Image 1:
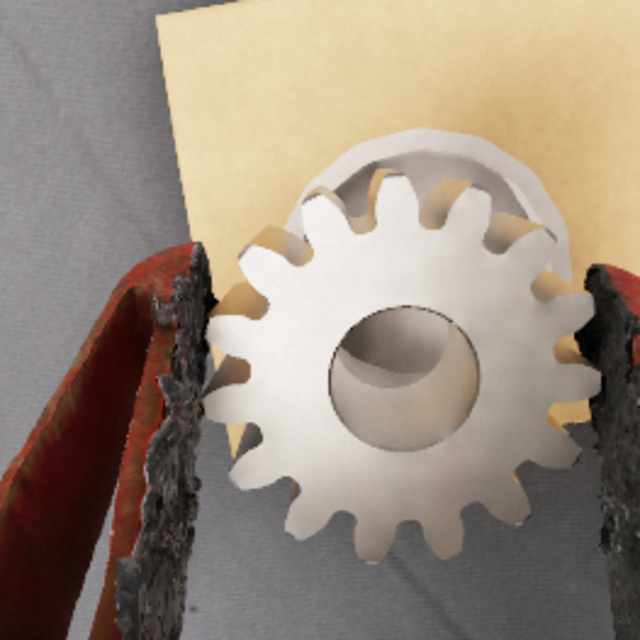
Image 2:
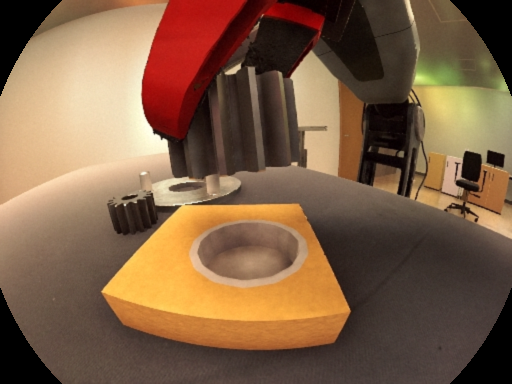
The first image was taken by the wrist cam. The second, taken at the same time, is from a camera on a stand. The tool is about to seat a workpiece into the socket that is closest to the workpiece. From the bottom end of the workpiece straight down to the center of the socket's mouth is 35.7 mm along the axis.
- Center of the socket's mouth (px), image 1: (425, 279)
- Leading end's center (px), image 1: (390, 332)
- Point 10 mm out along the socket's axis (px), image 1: (430, 293)
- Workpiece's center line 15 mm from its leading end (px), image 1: (398, 358)
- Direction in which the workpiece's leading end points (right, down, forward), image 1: [0.05, 0.07, 1.00]
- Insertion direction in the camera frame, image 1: [0.07, -0.01, 1.00]
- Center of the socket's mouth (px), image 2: (248, 244)
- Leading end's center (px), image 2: (236, 164)
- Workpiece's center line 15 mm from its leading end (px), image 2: (231, 120)
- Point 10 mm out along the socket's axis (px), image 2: (247, 224)
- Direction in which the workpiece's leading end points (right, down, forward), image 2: [0.10, 0.96, 0.26]
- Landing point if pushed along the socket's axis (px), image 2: (242, 254)
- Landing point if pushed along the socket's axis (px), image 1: (382, 274)
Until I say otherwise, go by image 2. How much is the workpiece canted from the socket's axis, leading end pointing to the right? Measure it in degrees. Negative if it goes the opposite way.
+4
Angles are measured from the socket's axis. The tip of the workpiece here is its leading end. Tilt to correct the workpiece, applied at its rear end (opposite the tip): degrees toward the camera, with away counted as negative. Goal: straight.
2°
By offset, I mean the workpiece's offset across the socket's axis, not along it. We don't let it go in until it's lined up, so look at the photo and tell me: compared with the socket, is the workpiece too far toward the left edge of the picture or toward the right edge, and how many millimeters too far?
Toward the left edge, 3 mm
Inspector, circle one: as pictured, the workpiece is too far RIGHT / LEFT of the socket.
Left
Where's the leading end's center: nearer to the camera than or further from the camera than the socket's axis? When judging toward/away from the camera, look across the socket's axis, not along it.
Nearer
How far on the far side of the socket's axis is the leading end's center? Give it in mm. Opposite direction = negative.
-7
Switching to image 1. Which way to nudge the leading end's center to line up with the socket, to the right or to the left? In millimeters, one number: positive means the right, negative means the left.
+7
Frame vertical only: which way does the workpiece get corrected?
Toward the bottom
